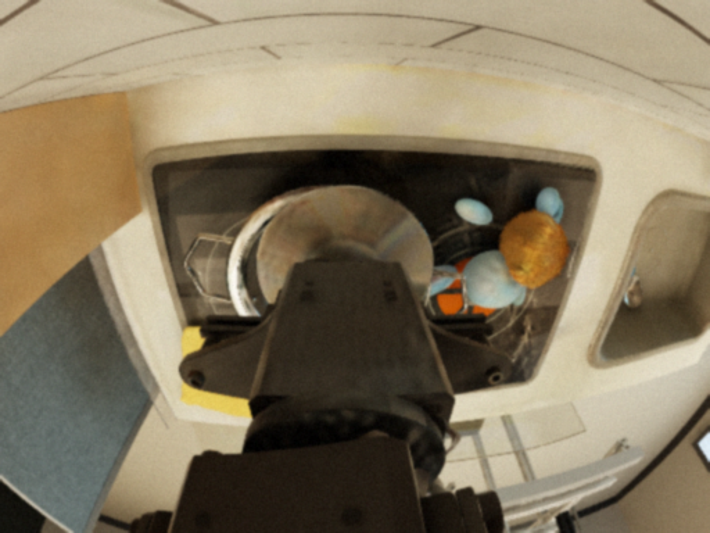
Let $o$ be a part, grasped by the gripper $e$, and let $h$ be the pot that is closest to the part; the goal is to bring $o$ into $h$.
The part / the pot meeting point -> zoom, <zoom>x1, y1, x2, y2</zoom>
<zoom>100, 120, 460, 480</zoom>
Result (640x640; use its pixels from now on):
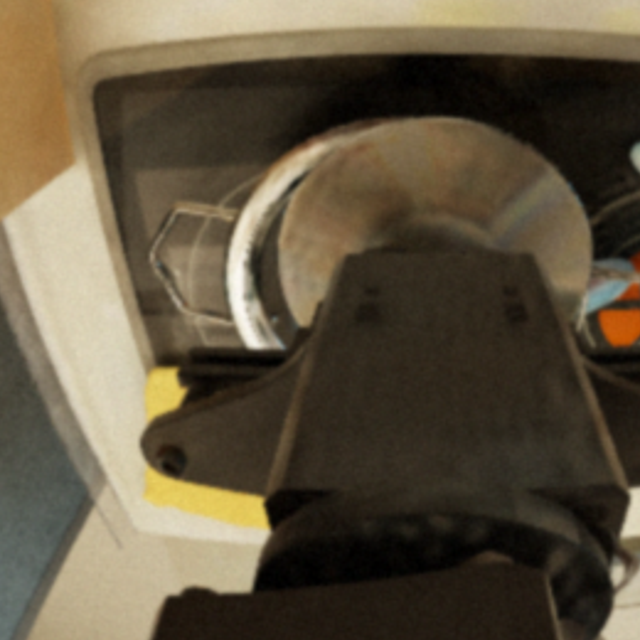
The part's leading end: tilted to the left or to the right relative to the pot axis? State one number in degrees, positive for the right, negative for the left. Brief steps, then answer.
Leading end at (434, 272)
10 mm back along its center line: (434, 293)
If it were straight, that would be at (434, 292)
The difference has a component of 0.2 px to the left
At about 4.07 px/mm, that's 0.2 / 4.07 = 0.0 mm
Its back end leans asin(0.0 / 10) = 0° that way
Final answer: 0
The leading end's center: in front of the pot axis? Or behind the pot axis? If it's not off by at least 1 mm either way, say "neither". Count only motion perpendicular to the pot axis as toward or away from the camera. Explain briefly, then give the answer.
Leading end at (434, 272), pot at (403, 302)
Gap along the axis ≈ 3.4 mm
Pushed straight in, it lands at (434, 265)
Its miss has a component of 37.4 px toward the viewer
Scale that way ≈ 3.18 px/mm
Offset = 37.4 / 3.18 = 11.8 mm
Final answer: in front
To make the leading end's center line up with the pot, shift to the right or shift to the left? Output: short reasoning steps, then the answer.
Leading end at (434, 272), pot at (403, 302)
Gap along the axis ≈ 3.4 mm
Pushed straight in, it lands at (434, 265)
Its miss has a component of 29.8 px to the right
Scale that way ≈ 3.71 px/mm
Offset = 29.8 / 3.71 = 8.0 mm
Final answer: left
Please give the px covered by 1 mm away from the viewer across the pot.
3.1
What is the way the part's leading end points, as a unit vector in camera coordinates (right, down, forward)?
[-0.03, -0.49, 0.87]
